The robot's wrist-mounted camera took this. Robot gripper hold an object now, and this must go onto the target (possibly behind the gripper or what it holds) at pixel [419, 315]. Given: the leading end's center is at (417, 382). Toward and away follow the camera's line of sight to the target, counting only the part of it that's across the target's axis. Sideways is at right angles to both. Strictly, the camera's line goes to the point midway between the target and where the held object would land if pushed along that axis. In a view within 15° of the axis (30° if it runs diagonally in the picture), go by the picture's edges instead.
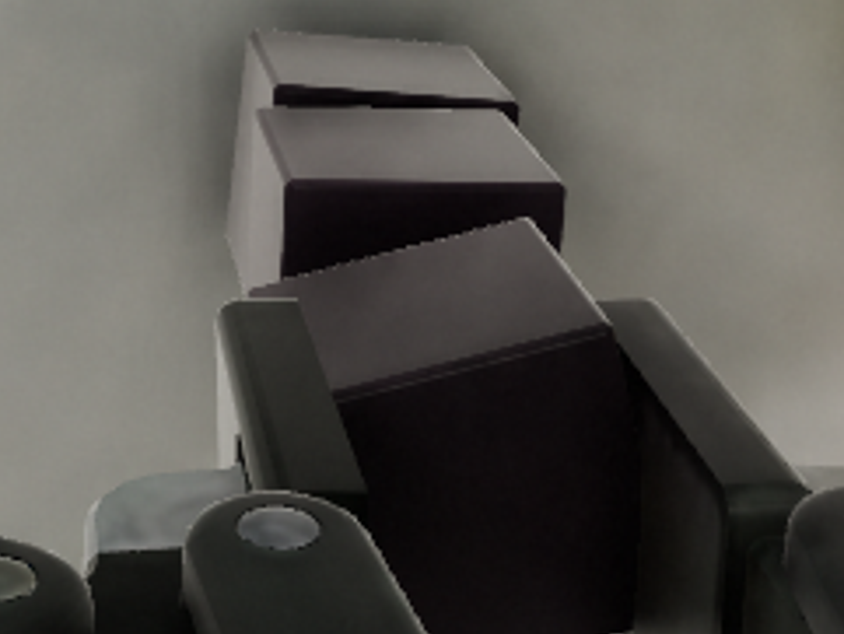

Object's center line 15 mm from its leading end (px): (453, 456)
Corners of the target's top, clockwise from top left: (285, 180), (571, 183), (549, 446), (272, 442)
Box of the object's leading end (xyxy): [242, 213, 588, 543]
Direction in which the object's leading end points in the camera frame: [0.01, -0.24, 0.97]
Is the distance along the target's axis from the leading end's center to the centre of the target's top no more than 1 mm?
No
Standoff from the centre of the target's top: 8.2 mm
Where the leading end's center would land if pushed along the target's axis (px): (399, 345)
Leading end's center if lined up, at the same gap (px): (437, 350)
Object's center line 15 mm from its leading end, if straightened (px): (453, 457)
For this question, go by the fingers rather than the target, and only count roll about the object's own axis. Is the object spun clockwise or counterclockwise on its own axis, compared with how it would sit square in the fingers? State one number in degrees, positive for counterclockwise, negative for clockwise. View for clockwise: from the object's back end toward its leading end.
+15
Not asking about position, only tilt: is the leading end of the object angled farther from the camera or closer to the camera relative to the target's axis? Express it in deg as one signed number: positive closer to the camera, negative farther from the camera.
0
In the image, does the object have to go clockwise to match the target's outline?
Yes.
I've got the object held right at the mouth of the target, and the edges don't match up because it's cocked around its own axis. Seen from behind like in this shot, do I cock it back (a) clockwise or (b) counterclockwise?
a
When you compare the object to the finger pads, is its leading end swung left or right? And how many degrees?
0°
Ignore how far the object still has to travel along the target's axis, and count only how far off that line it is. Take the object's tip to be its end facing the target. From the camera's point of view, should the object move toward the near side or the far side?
Toward the near side.
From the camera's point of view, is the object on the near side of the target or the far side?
The far side.
